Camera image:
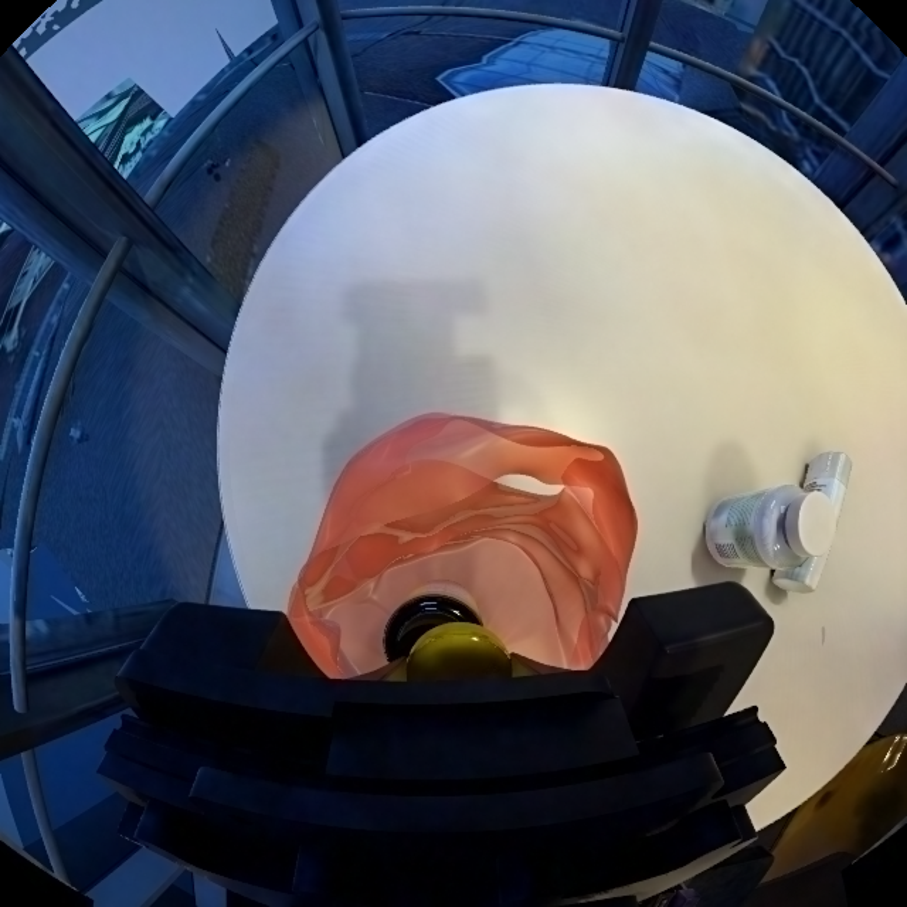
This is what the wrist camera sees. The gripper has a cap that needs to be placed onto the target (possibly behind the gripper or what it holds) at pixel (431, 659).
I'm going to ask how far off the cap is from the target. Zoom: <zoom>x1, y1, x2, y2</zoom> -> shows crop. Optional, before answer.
<zoom>300, 550, 550, 800</zoom>
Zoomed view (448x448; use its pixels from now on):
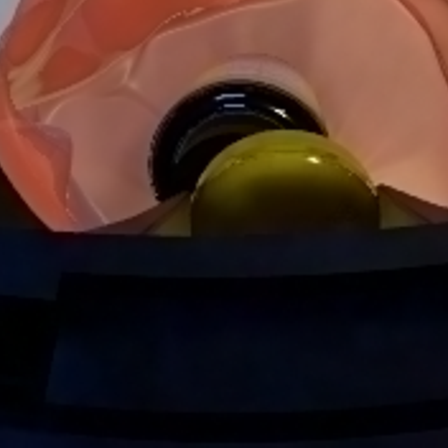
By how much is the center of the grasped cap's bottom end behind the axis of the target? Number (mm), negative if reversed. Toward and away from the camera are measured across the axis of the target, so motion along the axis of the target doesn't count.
-1.3
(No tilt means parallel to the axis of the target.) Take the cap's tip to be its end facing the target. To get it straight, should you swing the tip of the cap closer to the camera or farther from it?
farther
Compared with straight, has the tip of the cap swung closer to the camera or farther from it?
closer
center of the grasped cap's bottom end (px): (285, 213)
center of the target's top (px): (235, 196)
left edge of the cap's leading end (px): (192, 204)
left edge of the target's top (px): (167, 188)
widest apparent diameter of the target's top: 137 px
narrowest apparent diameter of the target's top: 124 px
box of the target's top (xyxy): [167, 132, 303, 258]
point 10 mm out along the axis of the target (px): (232, 209)
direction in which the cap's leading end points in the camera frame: [0.00, 0.07, 1.00]
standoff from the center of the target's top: 13.2 mm
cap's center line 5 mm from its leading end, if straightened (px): (285, 220)
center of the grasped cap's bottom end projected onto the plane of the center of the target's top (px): (284, 196)
